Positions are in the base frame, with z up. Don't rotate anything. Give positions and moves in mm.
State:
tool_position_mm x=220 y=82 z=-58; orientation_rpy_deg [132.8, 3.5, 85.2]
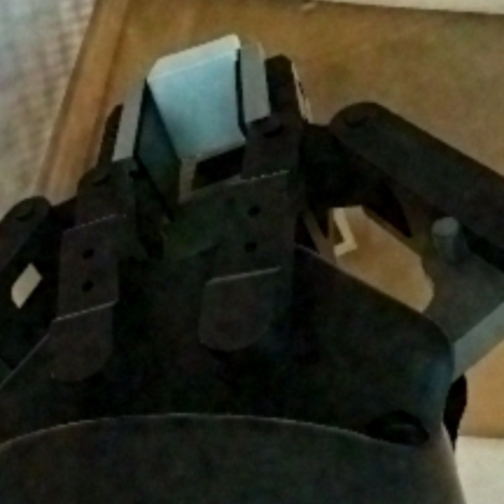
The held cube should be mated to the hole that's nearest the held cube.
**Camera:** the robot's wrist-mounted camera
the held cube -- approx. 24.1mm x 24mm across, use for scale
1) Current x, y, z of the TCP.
x=220 y=82 z=-58
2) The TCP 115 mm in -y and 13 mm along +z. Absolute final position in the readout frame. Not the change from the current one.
x=220 y=-33 z=-45
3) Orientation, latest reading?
[132.8, 3.5, 85.2]
